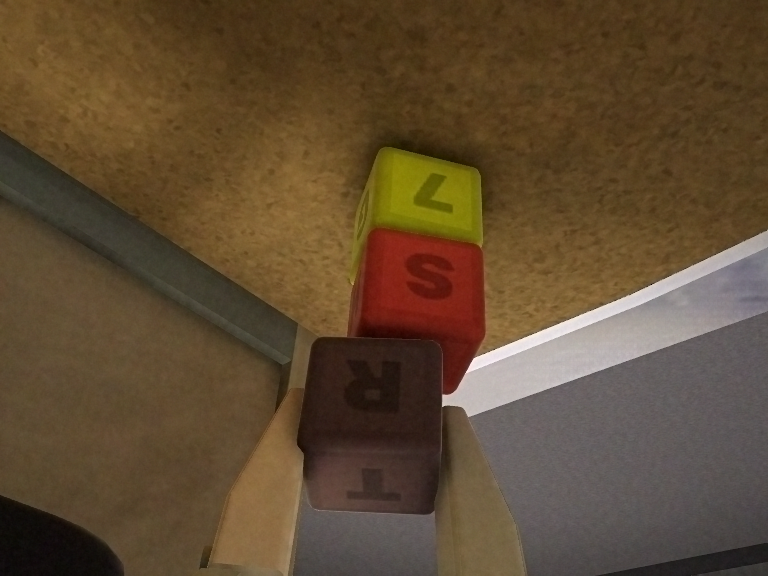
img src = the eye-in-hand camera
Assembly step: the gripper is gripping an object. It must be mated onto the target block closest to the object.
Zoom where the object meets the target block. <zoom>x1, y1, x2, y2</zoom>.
<zoom>210, 200, 550, 540</zoom>
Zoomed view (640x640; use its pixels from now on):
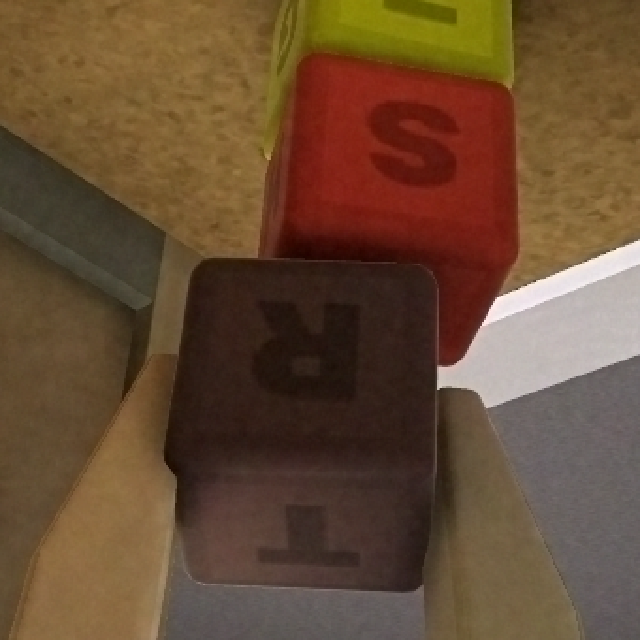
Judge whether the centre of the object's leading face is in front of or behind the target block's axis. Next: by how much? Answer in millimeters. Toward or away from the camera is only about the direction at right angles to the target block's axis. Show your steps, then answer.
Leading end at [317, 324], target block at [379, 305]
Gap along the axis ≈ 4.1 mm
Pushed straight on, it lands at [318, 300]
Its miss has a component of 1.3 px toward the viewer
Scale that way ≈ 3.66 px/mm
Offset = 1.3 / 3.66 = 0.4 mm
Final answer: 0.4 mm in front
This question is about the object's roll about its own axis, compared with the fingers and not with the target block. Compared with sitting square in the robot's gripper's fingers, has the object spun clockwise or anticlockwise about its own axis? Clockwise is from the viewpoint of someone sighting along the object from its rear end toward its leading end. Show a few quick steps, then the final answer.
Across its leading end, its midline runs from [205, 320] to [430, 328]
Square in the fingers, that would run from [204, 311] to [428, 337]
So it's rolled about 8° anticlockwise
Final answer: Anticlockwise
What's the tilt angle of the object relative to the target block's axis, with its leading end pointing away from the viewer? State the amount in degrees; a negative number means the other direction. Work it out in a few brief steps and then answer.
If it were straight, the object would be seen about 58° from end-on
It's seen about 53° from end-on
Its rear end leans 58 - 53 = 5° toward the viewer, so its leading end points away from the viewer
Final answer: +5
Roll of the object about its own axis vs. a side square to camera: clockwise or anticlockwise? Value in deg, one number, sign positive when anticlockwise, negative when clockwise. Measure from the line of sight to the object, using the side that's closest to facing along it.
+4
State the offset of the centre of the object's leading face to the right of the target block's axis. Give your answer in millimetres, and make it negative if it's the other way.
-9.0
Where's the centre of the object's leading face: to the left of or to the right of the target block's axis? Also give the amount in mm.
9.0 mm left
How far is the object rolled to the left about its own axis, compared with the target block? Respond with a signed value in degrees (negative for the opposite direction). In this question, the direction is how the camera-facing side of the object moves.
+13
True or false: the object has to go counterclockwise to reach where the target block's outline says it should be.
False.
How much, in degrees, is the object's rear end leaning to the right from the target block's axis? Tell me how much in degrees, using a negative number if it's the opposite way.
-1
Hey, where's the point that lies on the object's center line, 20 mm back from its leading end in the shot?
[307, 442]
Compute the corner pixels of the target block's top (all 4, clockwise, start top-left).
[292, 227], [516, 262], [456, 373], [254, 343]
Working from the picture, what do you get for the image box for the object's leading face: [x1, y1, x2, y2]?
[195, 248, 434, 392]
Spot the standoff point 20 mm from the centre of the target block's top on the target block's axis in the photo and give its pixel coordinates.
[375, 426]
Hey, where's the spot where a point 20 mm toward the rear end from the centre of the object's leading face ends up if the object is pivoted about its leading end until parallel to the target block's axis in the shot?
[309, 448]
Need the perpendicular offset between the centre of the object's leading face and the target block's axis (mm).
9.0
